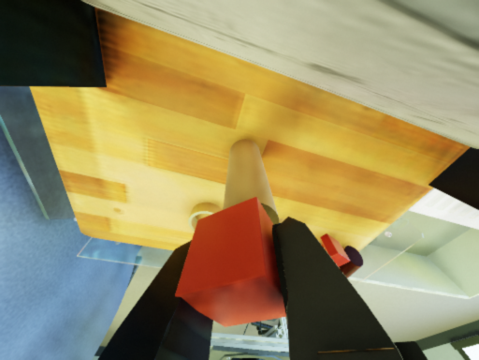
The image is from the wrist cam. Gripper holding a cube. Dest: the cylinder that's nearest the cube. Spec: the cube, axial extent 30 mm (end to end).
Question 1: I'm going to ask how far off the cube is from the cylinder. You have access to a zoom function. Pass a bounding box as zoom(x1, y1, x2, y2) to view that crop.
zoom(150, 150, 320, 320)
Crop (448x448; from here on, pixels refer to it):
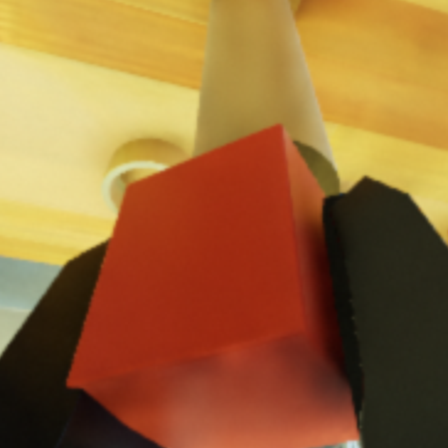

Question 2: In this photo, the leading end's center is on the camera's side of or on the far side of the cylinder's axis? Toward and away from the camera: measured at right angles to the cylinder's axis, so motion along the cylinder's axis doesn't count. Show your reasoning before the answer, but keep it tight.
Leading end at (241, 207), cylinder at (264, 195)
Gap along the axis ≈ 5.0 mm
Pushed straight on, it lands at (240, 186)
Its miss has a component of 10.2 px towards the camera
Scale that way ≈ 3.68 px/mm
Offset = 10.2 / 3.68 = 2.8 mm
Final answer: Camera's side

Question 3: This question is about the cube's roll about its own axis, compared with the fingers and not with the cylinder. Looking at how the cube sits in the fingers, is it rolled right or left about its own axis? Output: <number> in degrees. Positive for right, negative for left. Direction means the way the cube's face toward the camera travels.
-10

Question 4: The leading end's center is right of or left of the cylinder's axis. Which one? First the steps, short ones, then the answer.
Leading end at (241, 207), cylinder at (264, 195)
Gap along the axis ≈ 5.0 mm
Pushed straight on, it lands at (240, 186)
Its miss has a component of 23.1 px left
Scale that way ≈ 5.25 px/mm
Offset = 23.1 / 5.25 = 4.4 mm
Final answer: Left

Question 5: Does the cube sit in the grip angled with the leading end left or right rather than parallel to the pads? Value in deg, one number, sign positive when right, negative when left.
0

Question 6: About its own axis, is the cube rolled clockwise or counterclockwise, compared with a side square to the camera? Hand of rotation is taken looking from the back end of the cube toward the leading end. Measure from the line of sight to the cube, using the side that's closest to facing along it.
Counterclockwise
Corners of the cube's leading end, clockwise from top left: (125, 182), (280, 119), (347, 230), (212, 272)
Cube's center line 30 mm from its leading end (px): (240, 411)
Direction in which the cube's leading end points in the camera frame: [0.01, -0.55, 0.84]
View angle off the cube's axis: 50°
